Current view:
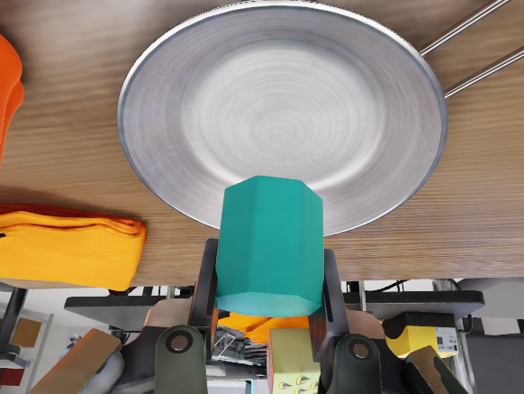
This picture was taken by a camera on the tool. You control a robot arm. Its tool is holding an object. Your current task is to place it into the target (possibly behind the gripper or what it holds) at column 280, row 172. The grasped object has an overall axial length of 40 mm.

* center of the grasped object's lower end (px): [272, 205]
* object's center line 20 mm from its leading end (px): [270, 252]
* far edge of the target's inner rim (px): [277, 238]
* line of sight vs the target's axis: 51.0 degrees
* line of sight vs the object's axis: 59.8 degrees
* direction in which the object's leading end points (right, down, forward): [0.04, -0.94, 0.35]
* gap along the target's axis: 26 mm
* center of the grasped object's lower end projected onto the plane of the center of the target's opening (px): [274, 154]
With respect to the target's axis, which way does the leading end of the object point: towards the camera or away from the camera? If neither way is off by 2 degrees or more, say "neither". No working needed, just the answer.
towards
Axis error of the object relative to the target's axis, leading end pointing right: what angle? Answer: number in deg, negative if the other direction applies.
1.0
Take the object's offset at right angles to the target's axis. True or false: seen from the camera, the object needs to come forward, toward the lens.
False
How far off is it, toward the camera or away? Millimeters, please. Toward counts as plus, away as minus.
+12 mm
